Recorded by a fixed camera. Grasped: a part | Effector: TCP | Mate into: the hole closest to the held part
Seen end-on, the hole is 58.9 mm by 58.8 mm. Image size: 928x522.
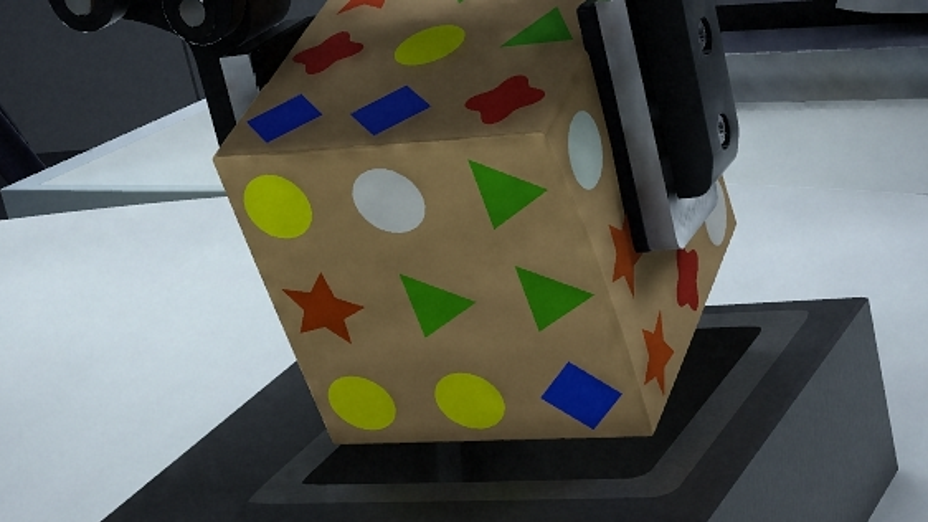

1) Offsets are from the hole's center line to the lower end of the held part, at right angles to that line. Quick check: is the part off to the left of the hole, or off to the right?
It's off to the right.

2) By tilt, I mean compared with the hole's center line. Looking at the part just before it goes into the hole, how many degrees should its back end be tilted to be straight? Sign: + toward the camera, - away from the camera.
-15°

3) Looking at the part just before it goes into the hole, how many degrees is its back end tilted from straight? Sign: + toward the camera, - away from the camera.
+15°

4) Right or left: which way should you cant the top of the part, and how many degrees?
Right, 7 degrees

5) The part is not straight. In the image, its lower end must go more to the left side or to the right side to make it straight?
left

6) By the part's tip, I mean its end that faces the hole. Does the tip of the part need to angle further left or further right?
Further left
